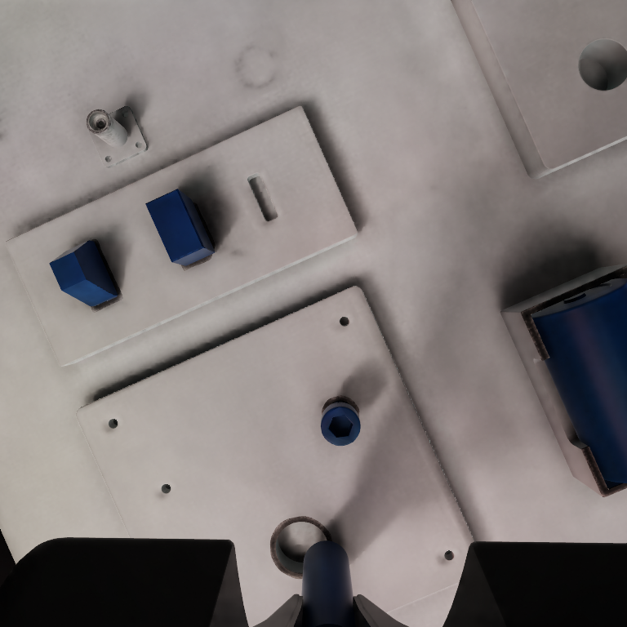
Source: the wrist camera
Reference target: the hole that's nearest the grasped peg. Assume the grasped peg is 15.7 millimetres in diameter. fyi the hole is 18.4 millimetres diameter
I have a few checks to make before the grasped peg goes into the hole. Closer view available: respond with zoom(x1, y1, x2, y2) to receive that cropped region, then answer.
zoom(250, 467, 410, 627)
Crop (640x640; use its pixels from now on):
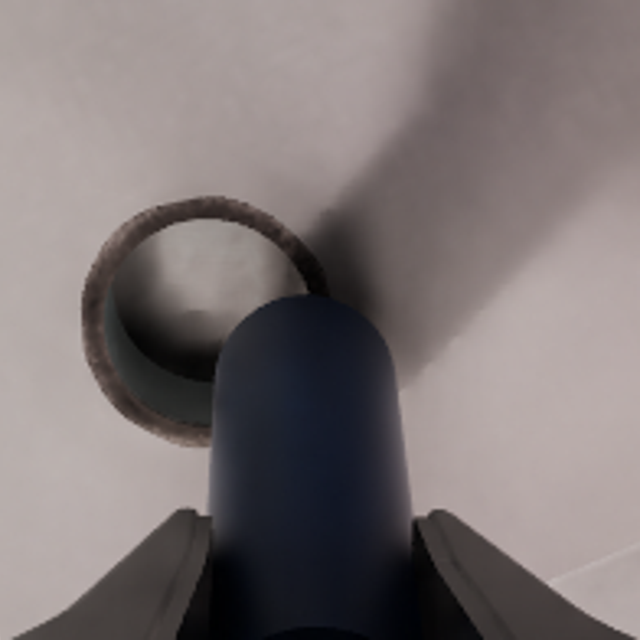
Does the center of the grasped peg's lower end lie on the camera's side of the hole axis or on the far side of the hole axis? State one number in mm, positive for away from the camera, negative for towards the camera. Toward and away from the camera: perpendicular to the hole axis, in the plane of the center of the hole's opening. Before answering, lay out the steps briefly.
Leading end at [305, 383], hole at [208, 323]
Gap along the axis ≈ 4.5 mm
Pushed straight in, it lands at [305, 358]
Its miss has a component of 30.0 px away from the camera
Scale that way ≈ 11.27 px/mm
Offset = 30.0 / 11.27 = 2.7 mm
So: 2.7
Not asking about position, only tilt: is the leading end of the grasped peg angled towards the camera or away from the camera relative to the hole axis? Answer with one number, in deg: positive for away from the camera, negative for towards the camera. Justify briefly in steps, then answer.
If it were straight, the grasped peg would be seen about 27° from end-on
It's seen about 25° from end-on
Its tail end leans 27 - 25 = 2° towards the camera, so its leading end points away from the camera
So: 2
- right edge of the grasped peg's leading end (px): [396, 388]
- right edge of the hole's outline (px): [314, 328]
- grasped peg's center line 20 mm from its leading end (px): [309, 507]
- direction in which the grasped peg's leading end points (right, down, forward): [0.01, 0.01, 1.00]
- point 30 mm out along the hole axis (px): [190, 513]
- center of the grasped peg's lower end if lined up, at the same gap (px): [206, 347]
